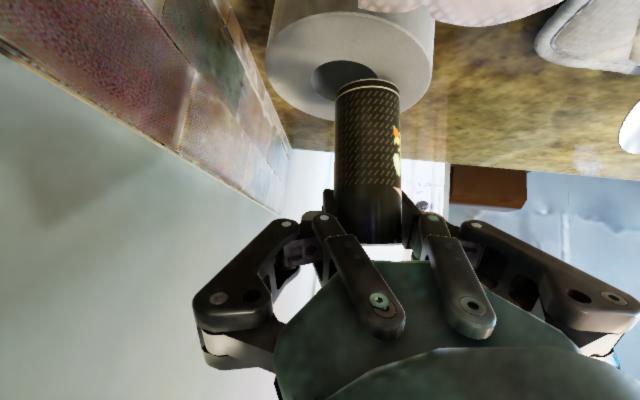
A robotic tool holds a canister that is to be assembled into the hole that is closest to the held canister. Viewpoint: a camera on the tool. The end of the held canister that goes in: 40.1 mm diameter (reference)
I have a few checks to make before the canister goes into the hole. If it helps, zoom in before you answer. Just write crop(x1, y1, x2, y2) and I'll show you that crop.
crop(150, 0, 480, 330)
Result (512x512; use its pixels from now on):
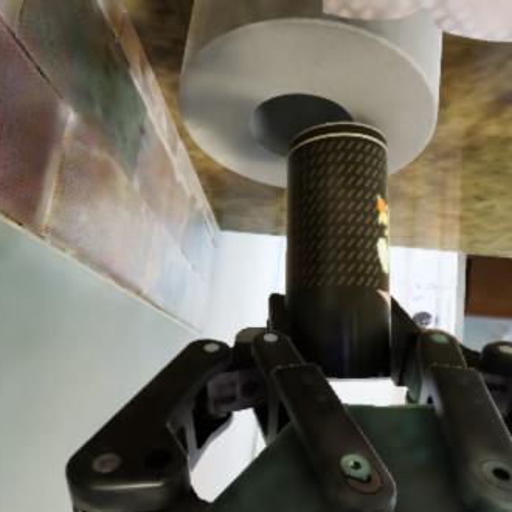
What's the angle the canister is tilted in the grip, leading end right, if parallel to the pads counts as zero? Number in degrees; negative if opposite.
0
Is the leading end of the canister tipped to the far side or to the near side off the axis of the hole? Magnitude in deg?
4 degrees to the near side
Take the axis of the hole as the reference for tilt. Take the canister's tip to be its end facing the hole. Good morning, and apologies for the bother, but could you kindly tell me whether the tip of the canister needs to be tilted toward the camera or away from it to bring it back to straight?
Away
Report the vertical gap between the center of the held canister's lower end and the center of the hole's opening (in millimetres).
3
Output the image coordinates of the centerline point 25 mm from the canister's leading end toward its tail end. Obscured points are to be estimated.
x=336, y=209
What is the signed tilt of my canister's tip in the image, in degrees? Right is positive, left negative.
-7°
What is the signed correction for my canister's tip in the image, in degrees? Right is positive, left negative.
7°
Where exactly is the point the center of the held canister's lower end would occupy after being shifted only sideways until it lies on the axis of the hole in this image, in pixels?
x=301, y=137
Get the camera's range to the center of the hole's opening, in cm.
17.4 cm
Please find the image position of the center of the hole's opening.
x=302, y=131
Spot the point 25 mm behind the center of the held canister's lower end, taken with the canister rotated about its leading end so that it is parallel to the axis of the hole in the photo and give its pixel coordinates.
x=329, y=206
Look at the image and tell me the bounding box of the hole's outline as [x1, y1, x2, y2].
[250, 93, 356, 160]
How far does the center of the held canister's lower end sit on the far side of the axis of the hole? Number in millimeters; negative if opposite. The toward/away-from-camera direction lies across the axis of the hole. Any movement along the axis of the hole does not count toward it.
+6
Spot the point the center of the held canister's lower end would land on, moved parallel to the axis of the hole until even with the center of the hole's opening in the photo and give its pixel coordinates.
x=336, y=142
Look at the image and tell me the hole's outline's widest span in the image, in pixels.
106
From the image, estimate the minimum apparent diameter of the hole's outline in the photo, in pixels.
66
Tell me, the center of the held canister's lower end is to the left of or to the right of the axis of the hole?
Right
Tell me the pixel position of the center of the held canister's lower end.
x=335, y=149
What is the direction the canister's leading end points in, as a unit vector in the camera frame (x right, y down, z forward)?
[0.01, -0.99, 0.11]
